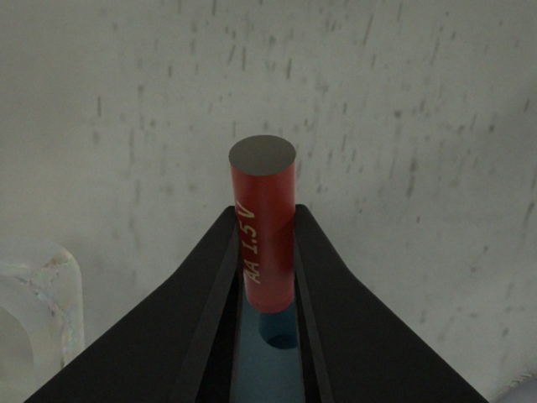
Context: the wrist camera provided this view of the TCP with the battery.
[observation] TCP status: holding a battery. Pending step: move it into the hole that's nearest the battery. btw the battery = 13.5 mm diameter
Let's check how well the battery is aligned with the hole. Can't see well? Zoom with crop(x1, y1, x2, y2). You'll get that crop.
crop(160, 100, 450, 390)
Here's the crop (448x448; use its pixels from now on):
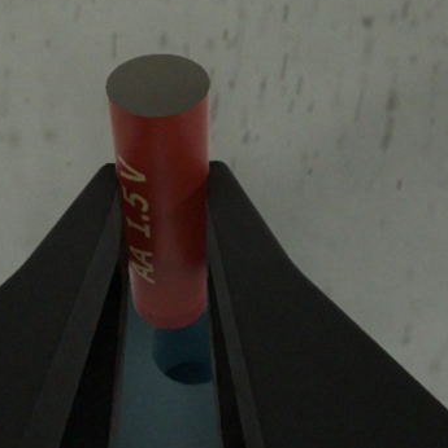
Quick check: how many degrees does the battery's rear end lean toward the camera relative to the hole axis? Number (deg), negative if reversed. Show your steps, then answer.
Leading end at (170, 299)
30 mm back along its center line: (163, 186)
If it were straight, that would be at (165, 189)
The difference has a component of 3.4 px away from the camera
At about 4.91 px/mm, that's 3.4 / 4.91 = 0.7 mm
Its rear end leans asin(0.7 / 30) = 1° that way, so its leading end points toward the camera
=> -1
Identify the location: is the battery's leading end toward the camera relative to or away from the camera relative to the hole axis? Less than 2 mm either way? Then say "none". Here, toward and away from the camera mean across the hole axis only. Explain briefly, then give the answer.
Leading end at (170, 299), hole at (192, 345)
Gap along the axis ≈ 22.8 mm
Pushed straight in, it lands at (173, 360)
Its miss has a component of 14.4 px toward the camera
Scale that way ≈ 4.39 px/mm
Offset = 14.4 / 4.39 = 3.3 mm
=> toward
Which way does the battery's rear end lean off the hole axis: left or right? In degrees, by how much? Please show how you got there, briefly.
Leading end at (170, 299)
30 mm back along its center line: (163, 186)
If it were straight, that would be at (165, 189)
The difference has a component of 1.4 px left
At about 6.66 px/mm, that's 1.4 / 6.66 = 0.2 mm
Its rear end leans asin(0.2 / 30) = 0° that way
=> 0 degrees
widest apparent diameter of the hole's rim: 83 px
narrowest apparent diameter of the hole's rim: 75 px
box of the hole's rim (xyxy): [150, 309, 233, 384]
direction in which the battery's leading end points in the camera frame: [0.04, 0.73, 0.69]
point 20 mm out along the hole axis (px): (191, 292)
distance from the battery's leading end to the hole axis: 5.2 mm
